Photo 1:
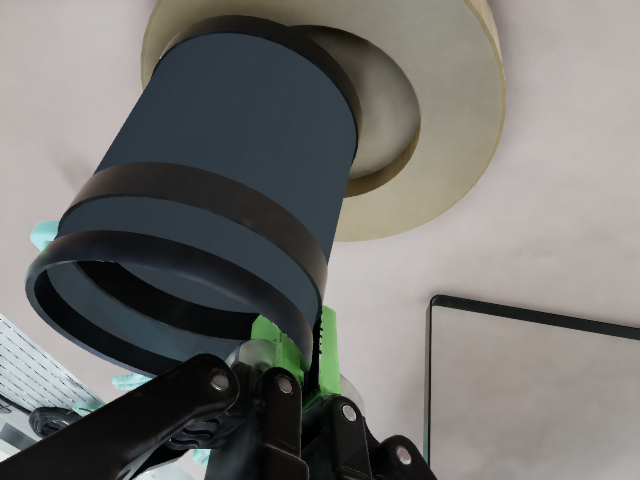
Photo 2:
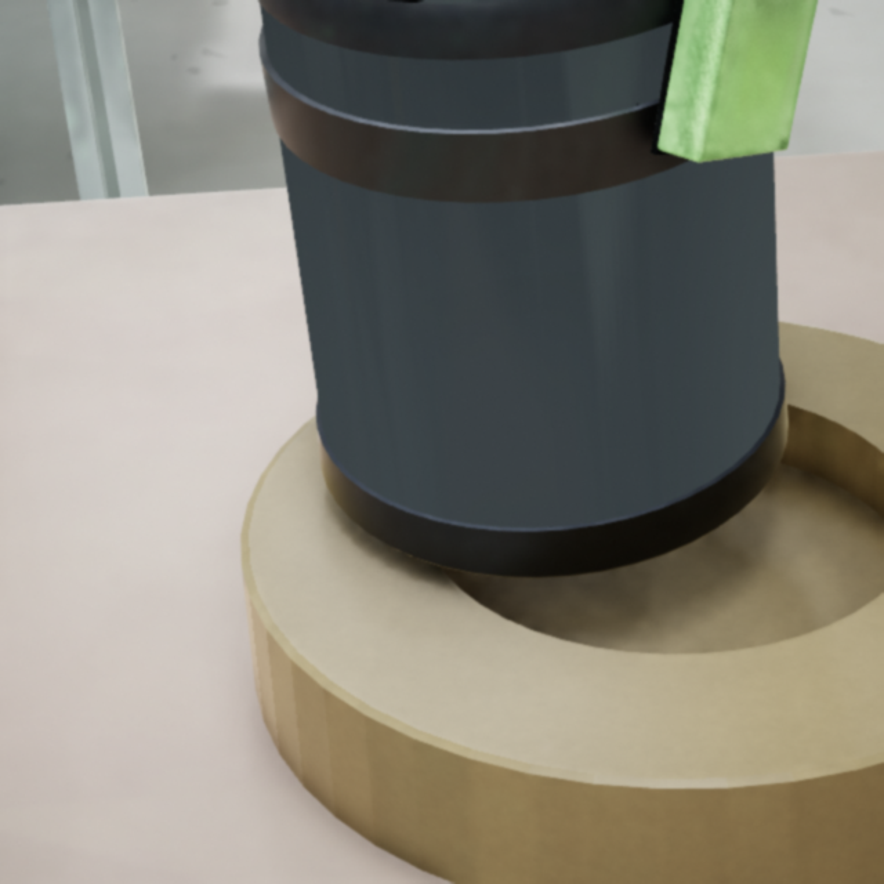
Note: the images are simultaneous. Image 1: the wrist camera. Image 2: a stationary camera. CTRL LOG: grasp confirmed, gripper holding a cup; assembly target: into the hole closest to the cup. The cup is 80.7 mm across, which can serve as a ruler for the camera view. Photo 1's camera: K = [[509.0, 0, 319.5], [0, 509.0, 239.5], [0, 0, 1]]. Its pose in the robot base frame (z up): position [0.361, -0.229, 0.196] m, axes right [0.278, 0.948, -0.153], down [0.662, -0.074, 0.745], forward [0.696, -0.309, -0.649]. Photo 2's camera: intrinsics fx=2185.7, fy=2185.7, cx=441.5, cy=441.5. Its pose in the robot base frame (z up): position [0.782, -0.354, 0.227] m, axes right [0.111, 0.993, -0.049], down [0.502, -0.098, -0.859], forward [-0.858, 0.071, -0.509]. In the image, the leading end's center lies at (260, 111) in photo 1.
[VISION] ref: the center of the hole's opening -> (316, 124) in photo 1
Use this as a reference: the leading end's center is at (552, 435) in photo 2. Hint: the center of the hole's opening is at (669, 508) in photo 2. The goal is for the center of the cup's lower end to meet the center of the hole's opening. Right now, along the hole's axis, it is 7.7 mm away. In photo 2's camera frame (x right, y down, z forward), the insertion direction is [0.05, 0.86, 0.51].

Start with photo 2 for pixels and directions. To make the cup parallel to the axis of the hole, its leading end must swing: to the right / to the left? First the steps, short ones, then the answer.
Leading end at (552, 435)
50 mm back along its center line: (530, 181)
If it were straight, that would be at (545, 169)
The difference has a component of 14.6 px to the left
At about 6.21 px/mm, that's 14.6 / 6.21 = 2.4 mm
Its back end leans asin(2.4 / 50) = 3° that way, so its leading end points to the right
=> Left

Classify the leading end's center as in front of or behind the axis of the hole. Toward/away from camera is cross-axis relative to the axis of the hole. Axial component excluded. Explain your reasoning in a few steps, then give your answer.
Photo 2: leading end at (552, 435), hole at (669, 508)
Photo 1: leading end at (260, 111), hole at (316, 124)
Let g be the gap along the axis, d the offset away from photo 2's camera, and s the offset to the right in photo 2
s ≈ -19.8 mm
In photo 2 it looks 12.4 mm out along the axis: 0.84 g + 0.54 d + 0.02 s = 12.4
In photo 1 it looks 1.0 mm out along the axis: 0.6 g - 0.75 d - 0.26 s = 1.0
Solving: g = 7.7 mm, d = 11.7 mm
=> Behind

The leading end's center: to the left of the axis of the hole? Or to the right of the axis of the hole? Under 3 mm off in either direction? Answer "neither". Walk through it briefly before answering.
Leading end at (552, 435), hole at (669, 508)
Gap along the axis ≈ 7.7 mm
Pushed straight in, it lands at (553, 473)
Its miss has a component of 115.3 px to the left
Scale that way ≈ 5.81 px/mm
Offset = 115.3 / 5.81 = 19.8 mm
=> Left

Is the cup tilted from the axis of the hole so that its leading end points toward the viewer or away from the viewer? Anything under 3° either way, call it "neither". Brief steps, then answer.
If it were straight, the cup would be seen about 59° from end-on
It's seen about 55° from end-on
Its back end leans 59 - 55 = 4° toward the viewer, so its leading end points away from the viewer
=> Away
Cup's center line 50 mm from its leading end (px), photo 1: (221, 209)
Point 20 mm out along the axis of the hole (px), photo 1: (308, 156)
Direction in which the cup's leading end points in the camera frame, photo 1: [0.19, -0.79, 0.58]
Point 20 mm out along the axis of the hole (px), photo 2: (669, 406)
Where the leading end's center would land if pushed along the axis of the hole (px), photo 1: (264, 100)

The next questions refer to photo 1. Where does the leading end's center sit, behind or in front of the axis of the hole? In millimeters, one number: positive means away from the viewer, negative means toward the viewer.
-2.6

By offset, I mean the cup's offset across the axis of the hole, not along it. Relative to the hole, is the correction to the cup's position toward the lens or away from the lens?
Away from the lens
